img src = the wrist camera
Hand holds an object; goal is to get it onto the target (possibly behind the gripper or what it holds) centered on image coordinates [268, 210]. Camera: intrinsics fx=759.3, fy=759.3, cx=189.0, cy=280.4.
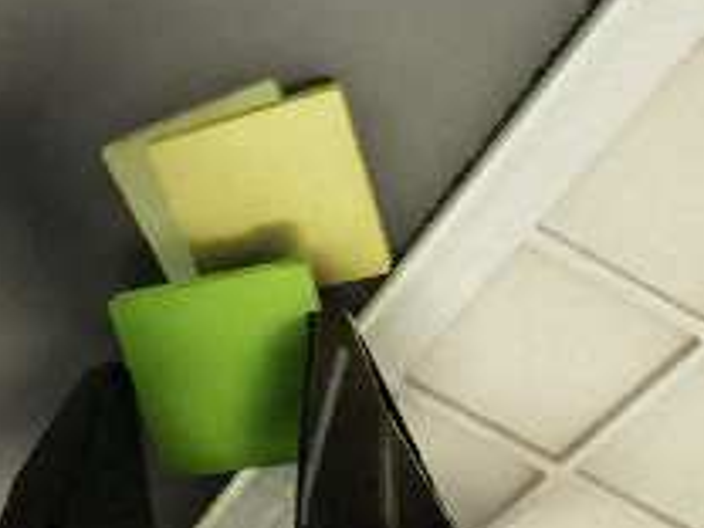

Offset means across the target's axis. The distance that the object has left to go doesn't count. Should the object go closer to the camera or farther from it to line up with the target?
Closer

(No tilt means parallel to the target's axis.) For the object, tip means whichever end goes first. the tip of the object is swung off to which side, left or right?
right

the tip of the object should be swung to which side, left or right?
left

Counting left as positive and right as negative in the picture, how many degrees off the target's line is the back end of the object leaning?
5°

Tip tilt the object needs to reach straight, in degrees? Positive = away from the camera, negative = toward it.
-11°

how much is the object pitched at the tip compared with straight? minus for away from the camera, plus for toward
-11°

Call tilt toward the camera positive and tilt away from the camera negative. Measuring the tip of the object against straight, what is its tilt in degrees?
-11°

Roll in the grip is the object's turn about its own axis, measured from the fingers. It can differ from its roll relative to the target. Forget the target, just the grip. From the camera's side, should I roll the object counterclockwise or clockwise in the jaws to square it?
counterclockwise

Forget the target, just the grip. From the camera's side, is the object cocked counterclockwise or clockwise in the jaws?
clockwise
